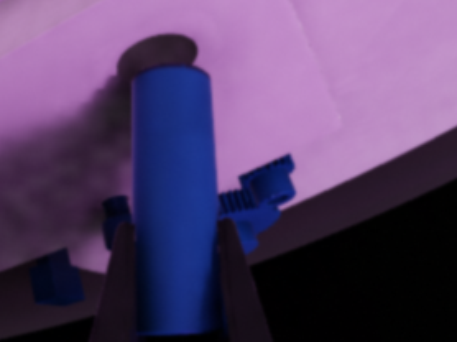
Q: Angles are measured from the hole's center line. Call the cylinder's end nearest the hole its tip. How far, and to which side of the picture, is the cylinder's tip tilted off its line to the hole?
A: 14° to the right
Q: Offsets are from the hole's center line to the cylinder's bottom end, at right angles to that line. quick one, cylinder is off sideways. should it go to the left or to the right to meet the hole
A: to the left
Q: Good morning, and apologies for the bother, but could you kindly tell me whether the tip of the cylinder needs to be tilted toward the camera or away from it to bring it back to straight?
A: Away
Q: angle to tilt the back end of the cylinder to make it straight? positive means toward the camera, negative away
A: +5°
